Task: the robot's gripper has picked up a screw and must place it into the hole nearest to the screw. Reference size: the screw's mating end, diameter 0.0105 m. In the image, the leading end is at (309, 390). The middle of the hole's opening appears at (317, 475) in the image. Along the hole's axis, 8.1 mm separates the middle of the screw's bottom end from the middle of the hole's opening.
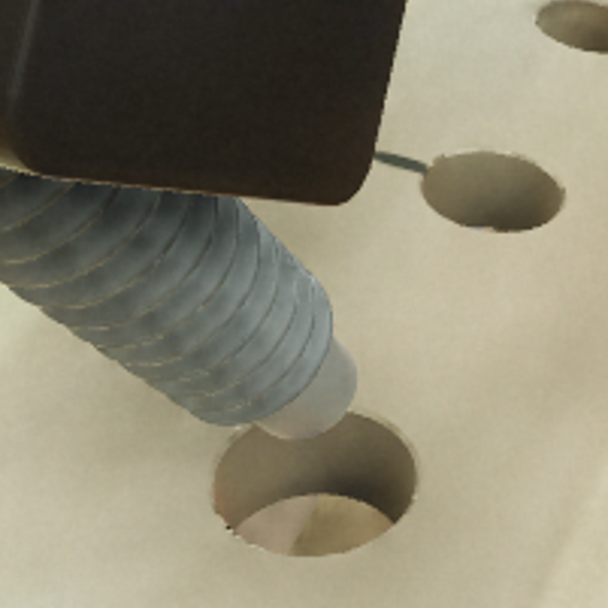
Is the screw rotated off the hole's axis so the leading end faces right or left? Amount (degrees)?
right, 25 deg
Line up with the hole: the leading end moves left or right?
right
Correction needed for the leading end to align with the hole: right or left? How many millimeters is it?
right, 0.8 mm
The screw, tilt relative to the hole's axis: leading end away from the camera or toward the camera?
away
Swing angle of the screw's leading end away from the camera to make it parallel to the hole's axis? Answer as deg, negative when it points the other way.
-21
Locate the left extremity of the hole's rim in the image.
(212, 479)
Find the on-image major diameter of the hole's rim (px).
204 px
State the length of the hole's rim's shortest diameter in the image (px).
146 px
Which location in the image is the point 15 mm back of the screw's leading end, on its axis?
(198, 297)
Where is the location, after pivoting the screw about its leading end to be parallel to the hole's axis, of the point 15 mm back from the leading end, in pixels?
(314, 218)
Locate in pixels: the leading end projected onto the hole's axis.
(321, 395)
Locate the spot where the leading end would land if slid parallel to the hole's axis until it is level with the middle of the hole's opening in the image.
(306, 471)
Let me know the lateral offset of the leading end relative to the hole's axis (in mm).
0.9 mm
